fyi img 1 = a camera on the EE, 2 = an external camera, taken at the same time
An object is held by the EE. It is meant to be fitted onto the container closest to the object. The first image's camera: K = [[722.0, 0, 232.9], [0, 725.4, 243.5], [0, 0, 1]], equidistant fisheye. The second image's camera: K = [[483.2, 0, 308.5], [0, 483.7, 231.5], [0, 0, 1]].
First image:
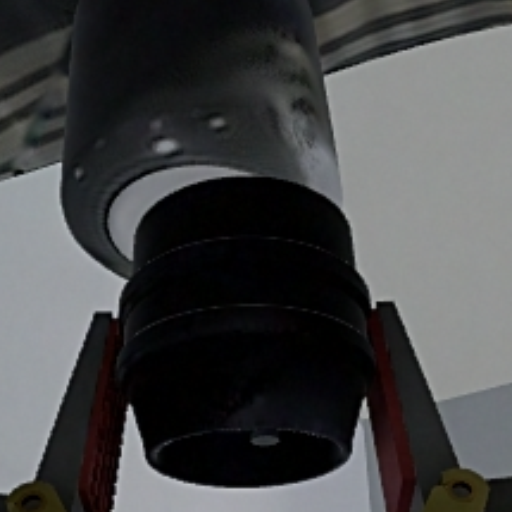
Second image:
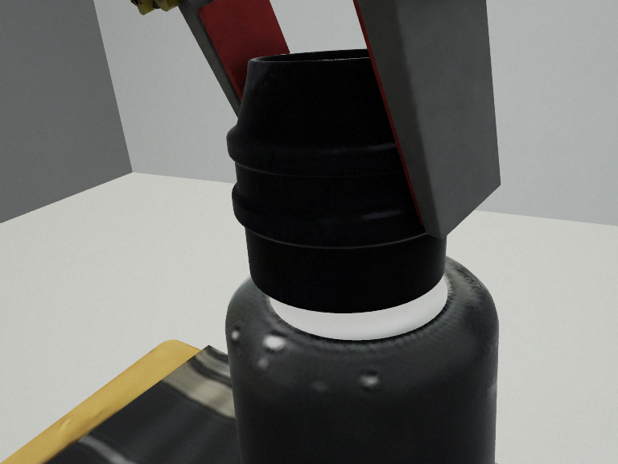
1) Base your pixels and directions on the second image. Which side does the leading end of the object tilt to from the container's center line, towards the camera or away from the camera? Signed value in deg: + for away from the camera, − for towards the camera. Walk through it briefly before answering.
If it were straight, the object would be seen about 62° from end-on
It's seen about 63° from end-on
Its tail end leans 63 - 62 = 1° away from the camera, so its leading end points towards the camera
Answer: -1
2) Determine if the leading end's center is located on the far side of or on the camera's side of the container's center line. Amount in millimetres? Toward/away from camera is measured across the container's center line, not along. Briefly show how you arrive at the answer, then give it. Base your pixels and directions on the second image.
The second image: leading end at (345, 262), container at (355, 285)
The first image: leading end at (243, 244), container at (201, 230)
Let g be the gap along the axis, d the offset away from the second image's camera, and s the offset to the right in the second image
s ≈ -2.6 mm
In the second image it looks 7.2 mm out along the axis: 0.86 g + 0.51 d + 0.01 s = 7.2
In the first image it looks 11.5 mm across the axis (right is positive): 0.83 d - 0.55 s = 11.5
Solving: g = 1.2 mm, d = 12.1 mm
Answer: far side, 12.1 mm
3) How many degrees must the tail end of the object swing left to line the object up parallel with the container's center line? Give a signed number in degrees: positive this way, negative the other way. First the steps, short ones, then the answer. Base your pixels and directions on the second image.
Leading end at (345, 262)
50 mm back along its center line: (340, 96)
If it were straight, that would be at (338, 97)
The difference has a component of 2.5 px right
At about 3.72 px/mm, that's 2.5 / 3.72 = 0.7 mm
Its tail end leans asin(0.7 / 50) = 1° that way, so its leading end points left
Answer: 1
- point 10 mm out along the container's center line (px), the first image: (200, 260)
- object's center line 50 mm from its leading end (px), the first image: (247, 418)
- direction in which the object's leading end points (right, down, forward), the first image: [-0.01, -0.82, 0.57]
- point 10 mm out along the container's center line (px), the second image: (354, 254)
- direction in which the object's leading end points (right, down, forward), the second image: [0.06, 0.92, 0.39]
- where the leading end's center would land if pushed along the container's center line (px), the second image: (346, 265)
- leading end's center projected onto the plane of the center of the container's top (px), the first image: (243, 241)
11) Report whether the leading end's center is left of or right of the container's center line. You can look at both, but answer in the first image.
right
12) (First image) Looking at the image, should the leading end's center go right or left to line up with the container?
left
